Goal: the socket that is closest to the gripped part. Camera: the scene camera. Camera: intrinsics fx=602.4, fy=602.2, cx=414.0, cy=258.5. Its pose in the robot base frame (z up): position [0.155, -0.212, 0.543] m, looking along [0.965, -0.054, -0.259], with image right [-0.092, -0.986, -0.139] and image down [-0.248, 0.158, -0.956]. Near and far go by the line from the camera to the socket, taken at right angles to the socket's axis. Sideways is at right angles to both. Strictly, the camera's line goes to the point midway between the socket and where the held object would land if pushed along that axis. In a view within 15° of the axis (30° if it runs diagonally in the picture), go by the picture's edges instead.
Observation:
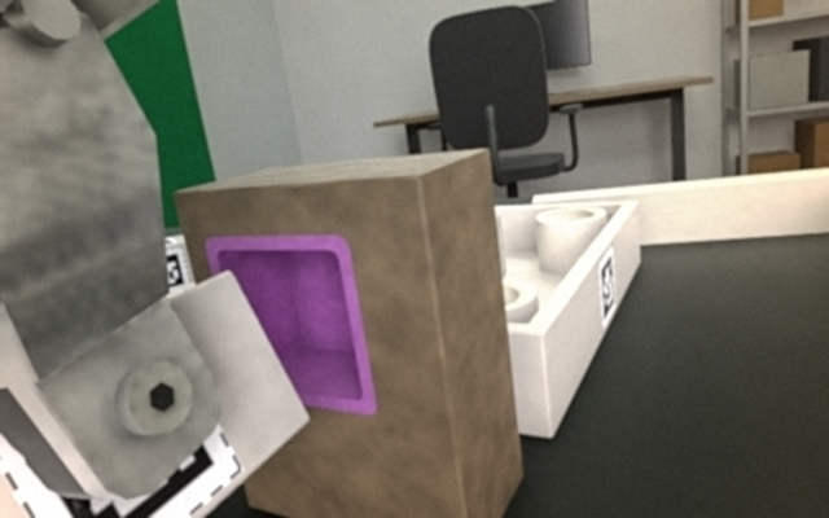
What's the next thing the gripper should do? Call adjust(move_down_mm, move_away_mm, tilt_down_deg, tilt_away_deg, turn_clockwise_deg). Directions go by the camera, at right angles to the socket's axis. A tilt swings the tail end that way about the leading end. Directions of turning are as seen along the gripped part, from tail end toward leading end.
adjust(-0.2, -0.2, -2, 0, 20)
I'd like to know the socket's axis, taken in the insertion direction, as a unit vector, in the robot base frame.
[0.83, -0.55, 0.00]
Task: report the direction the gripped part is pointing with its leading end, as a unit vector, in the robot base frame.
[0.84, -0.54, 0.03]
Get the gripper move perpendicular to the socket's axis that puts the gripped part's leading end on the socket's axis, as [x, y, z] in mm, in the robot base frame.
[-0.1, -0.1, 0.2]
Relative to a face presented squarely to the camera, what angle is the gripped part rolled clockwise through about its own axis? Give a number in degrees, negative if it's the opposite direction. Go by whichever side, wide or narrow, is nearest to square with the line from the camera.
8.0
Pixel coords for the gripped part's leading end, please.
(221, 364)
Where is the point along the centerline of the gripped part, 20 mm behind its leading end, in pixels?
(131, 422)
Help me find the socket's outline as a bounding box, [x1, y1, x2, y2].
[215, 249, 364, 402]
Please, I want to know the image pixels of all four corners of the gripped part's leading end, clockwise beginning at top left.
(140, 315), (232, 268), (313, 419), (212, 445)
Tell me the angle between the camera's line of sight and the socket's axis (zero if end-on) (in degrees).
46.7°
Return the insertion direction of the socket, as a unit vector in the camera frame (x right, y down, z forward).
[0.47, -0.29, 0.83]
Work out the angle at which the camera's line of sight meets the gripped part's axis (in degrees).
53.7°
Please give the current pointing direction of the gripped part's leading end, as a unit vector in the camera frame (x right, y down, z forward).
[0.45, -0.32, 0.83]
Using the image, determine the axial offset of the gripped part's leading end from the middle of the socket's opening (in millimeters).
19.2 mm
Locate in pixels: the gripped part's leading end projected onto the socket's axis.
(222, 363)
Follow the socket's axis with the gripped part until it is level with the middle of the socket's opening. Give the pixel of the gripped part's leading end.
(287, 324)
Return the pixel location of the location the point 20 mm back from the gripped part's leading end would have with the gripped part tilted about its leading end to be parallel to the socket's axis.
(129, 419)
